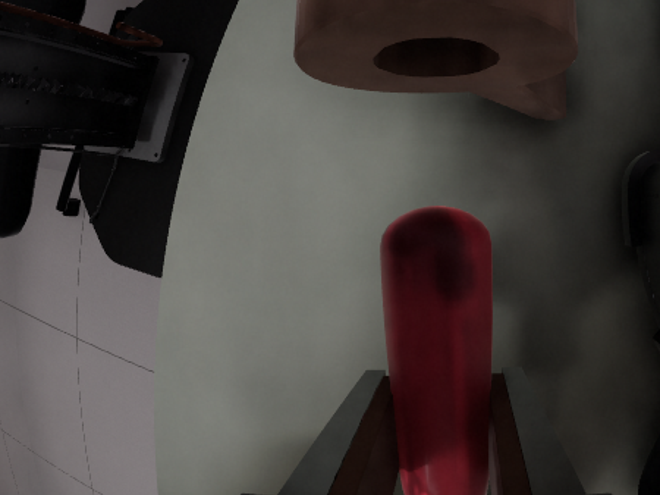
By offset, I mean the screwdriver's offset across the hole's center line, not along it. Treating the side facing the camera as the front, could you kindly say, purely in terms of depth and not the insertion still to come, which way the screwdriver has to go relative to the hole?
Toward the back
